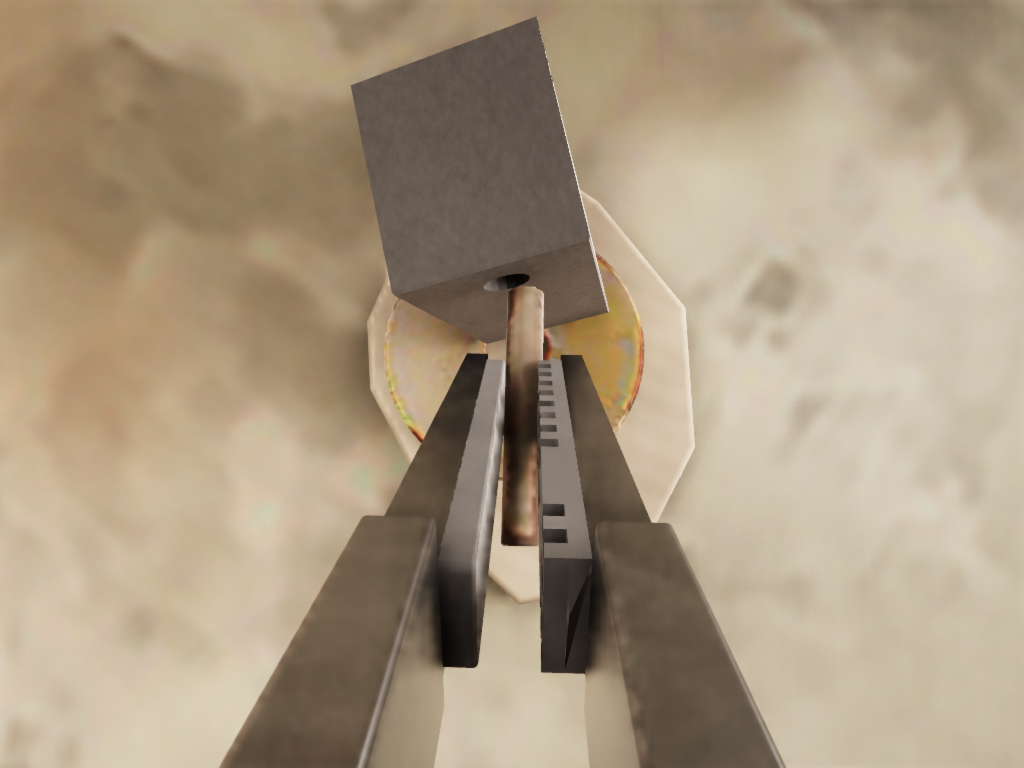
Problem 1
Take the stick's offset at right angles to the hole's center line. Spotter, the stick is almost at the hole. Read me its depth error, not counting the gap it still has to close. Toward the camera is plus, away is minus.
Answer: +2.8 mm

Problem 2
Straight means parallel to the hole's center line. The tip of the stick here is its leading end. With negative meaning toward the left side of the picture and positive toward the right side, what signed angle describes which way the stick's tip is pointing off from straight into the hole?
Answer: +13°

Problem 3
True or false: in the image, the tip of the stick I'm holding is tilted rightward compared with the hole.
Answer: True

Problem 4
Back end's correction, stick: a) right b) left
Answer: a

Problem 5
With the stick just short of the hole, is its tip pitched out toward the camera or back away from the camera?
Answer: Back away from the camera

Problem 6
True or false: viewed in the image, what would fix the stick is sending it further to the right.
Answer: False

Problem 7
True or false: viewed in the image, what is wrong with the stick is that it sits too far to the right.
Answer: True

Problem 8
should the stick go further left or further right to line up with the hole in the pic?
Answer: further left
